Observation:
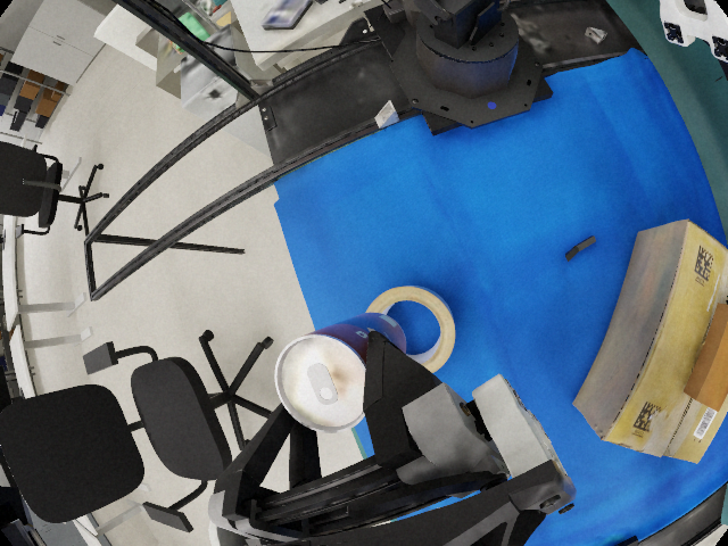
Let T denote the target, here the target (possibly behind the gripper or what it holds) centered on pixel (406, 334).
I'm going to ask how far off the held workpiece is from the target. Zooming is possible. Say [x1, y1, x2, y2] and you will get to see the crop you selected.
[280, 240, 450, 410]
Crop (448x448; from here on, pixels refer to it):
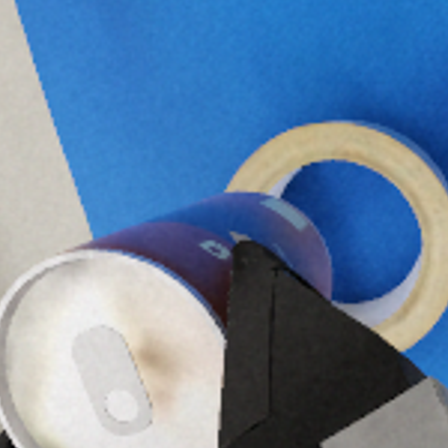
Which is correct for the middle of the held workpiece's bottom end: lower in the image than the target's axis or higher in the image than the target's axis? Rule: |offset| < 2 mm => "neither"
Higher
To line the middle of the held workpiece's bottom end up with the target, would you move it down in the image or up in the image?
Down
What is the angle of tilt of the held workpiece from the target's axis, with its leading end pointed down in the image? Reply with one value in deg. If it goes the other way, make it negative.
1
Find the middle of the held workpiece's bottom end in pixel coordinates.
(249, 274)
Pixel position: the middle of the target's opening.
(332, 249)
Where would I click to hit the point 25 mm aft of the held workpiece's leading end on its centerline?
(226, 293)
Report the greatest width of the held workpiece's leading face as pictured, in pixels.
166
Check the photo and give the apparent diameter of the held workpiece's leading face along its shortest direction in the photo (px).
156
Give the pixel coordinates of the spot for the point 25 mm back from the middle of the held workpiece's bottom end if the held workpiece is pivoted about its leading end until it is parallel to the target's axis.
(227, 294)
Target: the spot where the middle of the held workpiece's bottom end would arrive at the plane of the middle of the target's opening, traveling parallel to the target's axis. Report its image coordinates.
(309, 219)
